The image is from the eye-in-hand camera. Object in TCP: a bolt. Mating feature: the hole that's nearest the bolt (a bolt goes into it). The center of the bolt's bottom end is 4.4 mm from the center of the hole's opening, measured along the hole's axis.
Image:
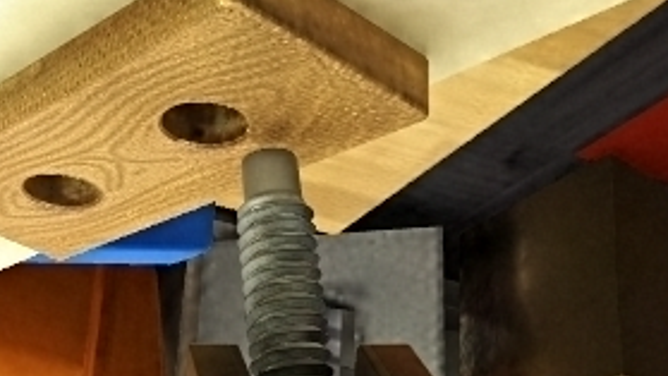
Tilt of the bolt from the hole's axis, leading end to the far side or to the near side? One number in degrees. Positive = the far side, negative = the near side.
2
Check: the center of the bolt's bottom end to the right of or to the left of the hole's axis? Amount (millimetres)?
Right, 10 mm
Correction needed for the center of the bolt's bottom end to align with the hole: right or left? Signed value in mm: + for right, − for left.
-10
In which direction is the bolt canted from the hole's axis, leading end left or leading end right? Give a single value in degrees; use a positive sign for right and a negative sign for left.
-8
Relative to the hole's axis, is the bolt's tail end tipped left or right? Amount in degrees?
Right, 8°
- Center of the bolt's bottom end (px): (268, 159)
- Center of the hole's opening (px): (204, 125)
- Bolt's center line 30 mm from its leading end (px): (289, 347)
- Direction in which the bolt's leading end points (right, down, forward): [0.00, -0.89, 0.46]
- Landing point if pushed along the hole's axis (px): (270, 133)
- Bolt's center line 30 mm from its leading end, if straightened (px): (256, 348)
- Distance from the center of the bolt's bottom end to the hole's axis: 10 mm
